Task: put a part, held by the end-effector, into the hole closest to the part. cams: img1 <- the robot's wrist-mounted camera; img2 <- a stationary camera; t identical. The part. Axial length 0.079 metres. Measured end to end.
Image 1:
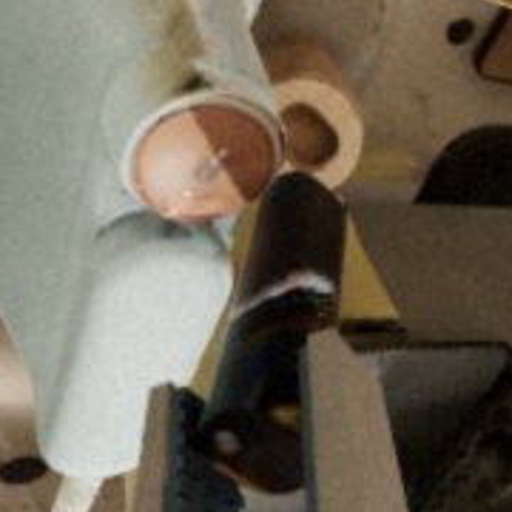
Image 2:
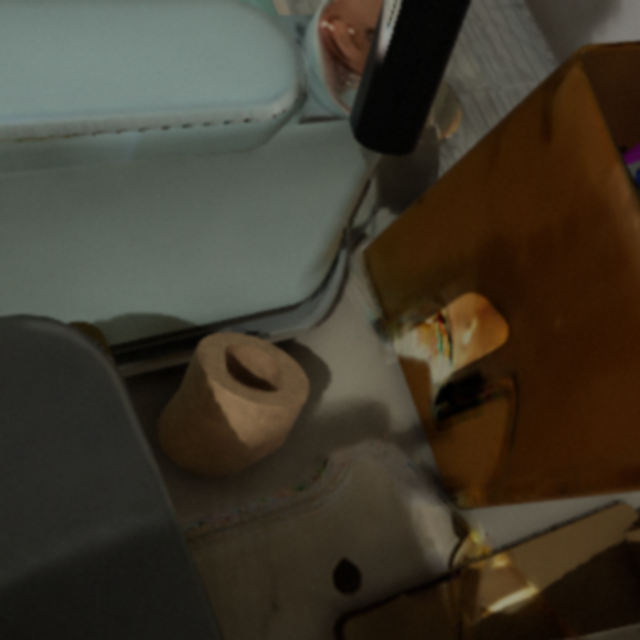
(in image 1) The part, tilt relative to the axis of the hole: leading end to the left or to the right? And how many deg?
Right, 1 deg
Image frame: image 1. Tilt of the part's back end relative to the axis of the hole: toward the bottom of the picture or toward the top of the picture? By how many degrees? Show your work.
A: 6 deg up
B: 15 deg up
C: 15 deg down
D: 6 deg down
Leading end at [304, 207]
50 mm back along its center line: [280, 344]
If it were straight, that would be at [281, 281]
The difference has a component of 66.6 px toward the bottom of the picture
At about 5.03 px/mm, that's 66.6 / 5.03 = 13.2 mm
Its back end leans asin(13.2 / 50) = 15° that way, so its leading end points toward the top of the picture
Answer: C
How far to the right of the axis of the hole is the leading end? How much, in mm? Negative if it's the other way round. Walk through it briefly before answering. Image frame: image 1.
Leading end at [304, 207], hole at [304, 138]
Gap along the axis ≈ 80.2 mm
Pushed straight in, it lands at [324, 143]
Its miss has a component of 20.3 px to the right
Scale that way ≈ 3.05 px/mm
Offset = 20.3 / 3.05 = 6.7 mm
Answer: 6.7
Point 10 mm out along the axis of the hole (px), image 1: [301, 144]
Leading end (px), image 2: [381, 136]
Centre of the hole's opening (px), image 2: [254, 367]
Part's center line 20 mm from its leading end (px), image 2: [406, 58]
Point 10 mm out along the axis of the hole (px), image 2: [265, 341]
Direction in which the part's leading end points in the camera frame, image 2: [-0.20, 0.72, 0.66]
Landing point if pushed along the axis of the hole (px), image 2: [267, 381]
